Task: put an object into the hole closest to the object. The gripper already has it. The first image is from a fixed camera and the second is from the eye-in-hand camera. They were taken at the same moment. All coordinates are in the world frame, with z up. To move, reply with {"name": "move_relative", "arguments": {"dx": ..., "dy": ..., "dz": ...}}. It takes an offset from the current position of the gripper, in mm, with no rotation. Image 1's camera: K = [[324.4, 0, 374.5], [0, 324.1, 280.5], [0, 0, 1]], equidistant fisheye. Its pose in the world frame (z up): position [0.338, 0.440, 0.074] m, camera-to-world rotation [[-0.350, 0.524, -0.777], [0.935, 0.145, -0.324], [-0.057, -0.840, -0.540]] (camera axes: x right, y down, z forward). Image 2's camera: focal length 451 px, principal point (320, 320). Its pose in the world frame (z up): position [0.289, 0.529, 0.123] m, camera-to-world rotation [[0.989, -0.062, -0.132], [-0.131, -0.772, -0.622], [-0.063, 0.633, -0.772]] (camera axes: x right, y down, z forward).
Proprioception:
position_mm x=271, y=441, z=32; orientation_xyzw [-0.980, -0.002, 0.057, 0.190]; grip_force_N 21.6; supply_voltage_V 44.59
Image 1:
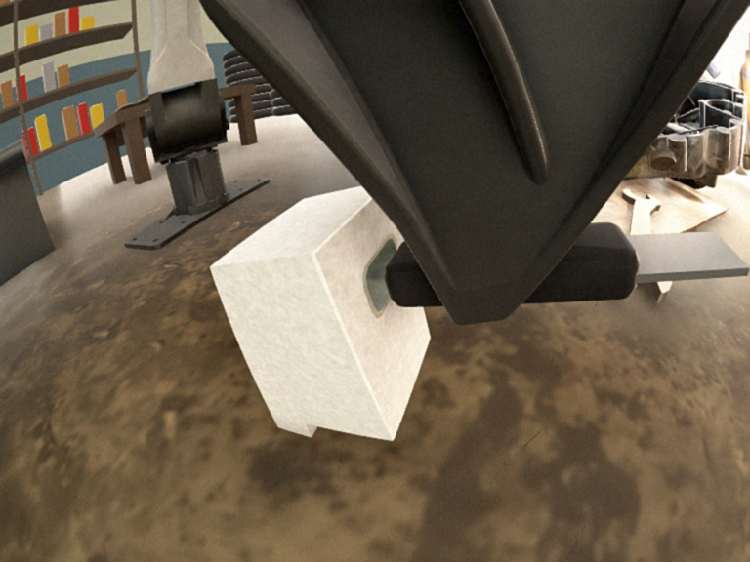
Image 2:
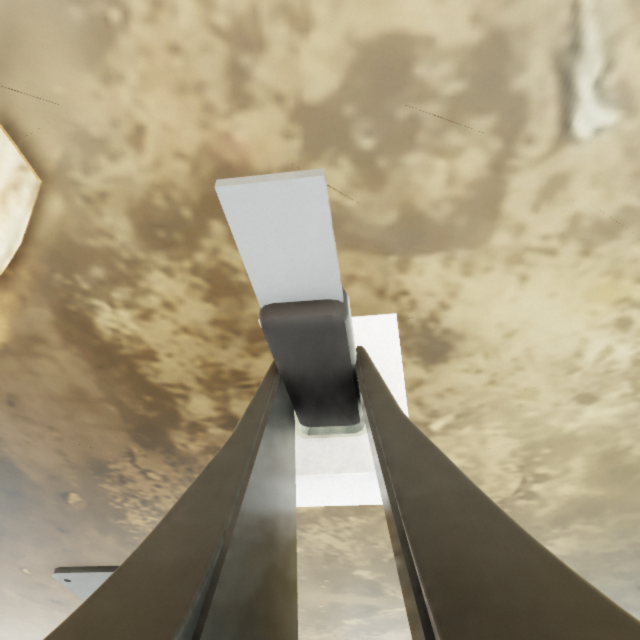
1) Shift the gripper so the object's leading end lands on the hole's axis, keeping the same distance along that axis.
{"name": "move_relative", "arguments": {"dx": 0, "dy": 0, "dz": -1}}
